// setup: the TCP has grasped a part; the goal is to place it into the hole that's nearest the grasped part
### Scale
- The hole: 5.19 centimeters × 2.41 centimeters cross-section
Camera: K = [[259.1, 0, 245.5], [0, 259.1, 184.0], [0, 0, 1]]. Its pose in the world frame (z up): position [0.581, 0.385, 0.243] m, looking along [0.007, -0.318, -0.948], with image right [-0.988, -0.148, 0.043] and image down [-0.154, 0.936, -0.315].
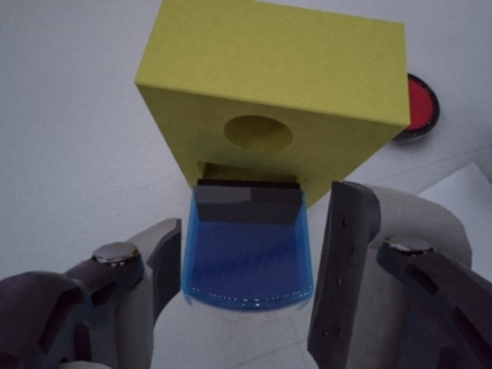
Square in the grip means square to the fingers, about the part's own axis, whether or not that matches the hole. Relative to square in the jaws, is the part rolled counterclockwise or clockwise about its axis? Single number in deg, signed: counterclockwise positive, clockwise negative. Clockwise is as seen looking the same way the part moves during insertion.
0
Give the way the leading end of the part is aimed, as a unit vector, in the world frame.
[0.10, -0.91, -0.40]
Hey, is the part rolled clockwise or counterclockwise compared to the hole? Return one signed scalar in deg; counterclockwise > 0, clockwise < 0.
2
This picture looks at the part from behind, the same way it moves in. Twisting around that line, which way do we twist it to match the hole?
Clockwise.
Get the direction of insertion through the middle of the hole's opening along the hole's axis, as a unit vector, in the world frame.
[0.00, -1.00, 0.00]
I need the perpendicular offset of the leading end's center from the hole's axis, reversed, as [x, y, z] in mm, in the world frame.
[-0.1, 0.0, -3.2]
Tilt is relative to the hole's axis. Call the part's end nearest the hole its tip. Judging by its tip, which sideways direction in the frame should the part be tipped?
Right
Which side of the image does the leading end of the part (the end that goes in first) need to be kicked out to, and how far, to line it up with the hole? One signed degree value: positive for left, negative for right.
-6°
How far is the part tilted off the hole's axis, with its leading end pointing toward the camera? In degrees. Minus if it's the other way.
-24
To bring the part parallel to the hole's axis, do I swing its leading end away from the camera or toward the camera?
toward
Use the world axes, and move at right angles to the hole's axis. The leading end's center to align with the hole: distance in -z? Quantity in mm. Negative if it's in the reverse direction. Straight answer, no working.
3.2
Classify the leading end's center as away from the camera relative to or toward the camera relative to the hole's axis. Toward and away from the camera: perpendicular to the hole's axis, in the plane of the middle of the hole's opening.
toward
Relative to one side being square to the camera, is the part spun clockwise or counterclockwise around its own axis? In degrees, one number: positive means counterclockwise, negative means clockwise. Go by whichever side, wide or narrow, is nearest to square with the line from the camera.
-2
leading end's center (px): (248, 191)
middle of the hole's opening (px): (250, 178)
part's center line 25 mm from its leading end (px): (247, 237)
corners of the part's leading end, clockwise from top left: (197, 176), (299, 181), (292, 205), (201, 201)
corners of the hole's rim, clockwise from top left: (196, 160), (307, 177), (295, 192), (202, 178)
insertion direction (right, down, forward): [0.15, -0.94, 0.32]
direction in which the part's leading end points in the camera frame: [0.02, -0.74, 0.67]
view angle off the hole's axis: 70°
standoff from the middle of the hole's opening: 8.3 mm
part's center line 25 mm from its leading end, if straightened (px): (240, 244)
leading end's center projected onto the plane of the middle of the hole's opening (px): (250, 175)
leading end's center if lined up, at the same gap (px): (247, 193)
